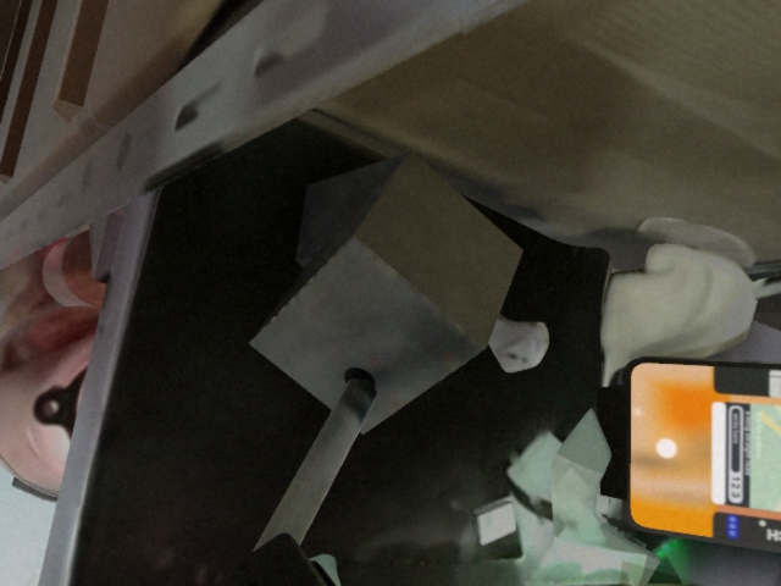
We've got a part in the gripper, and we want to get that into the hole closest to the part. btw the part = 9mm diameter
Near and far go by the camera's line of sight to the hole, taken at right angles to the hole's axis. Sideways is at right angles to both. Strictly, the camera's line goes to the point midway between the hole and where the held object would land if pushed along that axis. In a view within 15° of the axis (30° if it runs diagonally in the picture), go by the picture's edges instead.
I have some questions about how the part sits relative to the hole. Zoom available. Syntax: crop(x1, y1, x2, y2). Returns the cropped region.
crop(280, 310, 440, 470)
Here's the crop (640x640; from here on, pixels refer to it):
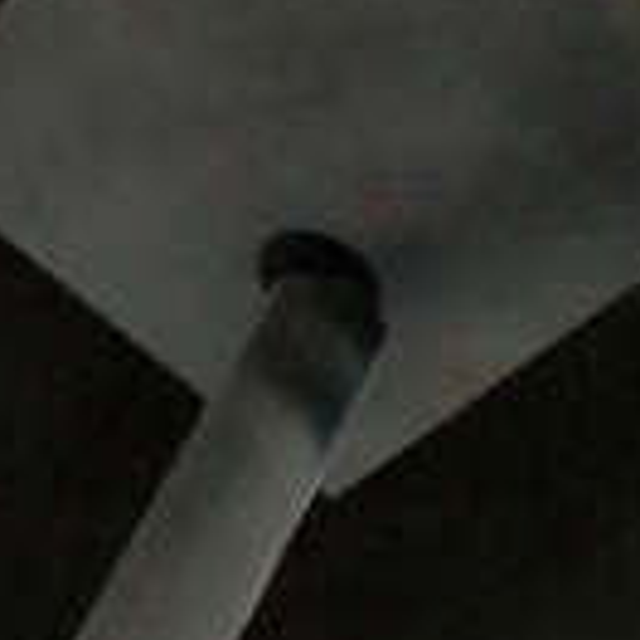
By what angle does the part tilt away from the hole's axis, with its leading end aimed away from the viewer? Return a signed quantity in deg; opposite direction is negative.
-7
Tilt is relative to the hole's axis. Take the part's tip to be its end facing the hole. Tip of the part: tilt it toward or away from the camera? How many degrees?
Away, 7°
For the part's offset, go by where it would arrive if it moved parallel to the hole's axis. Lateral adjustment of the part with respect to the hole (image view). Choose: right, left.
Left
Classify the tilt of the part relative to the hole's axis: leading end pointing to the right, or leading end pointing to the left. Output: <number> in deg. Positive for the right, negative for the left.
0
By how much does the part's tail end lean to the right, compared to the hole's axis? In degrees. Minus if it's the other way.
0
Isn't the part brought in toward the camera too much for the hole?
Yes
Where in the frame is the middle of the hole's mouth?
[318, 281]
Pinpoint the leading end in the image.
[341, 297]
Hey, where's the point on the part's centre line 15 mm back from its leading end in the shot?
[252, 461]
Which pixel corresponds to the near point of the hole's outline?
[340, 240]
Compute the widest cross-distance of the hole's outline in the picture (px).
136
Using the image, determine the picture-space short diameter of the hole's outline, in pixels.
89
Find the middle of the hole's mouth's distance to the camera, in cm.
22.0 cm
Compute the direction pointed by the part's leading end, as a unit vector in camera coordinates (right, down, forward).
[0.38, -0.66, 0.64]
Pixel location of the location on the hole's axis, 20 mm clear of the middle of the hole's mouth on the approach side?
[210, 481]
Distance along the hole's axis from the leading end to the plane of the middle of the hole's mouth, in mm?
1.9 mm
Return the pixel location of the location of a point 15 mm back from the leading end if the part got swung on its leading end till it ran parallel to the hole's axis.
[261, 447]
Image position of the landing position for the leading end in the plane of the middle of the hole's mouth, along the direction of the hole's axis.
[350, 279]
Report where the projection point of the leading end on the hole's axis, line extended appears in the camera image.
[308, 299]
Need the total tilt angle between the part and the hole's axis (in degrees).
7
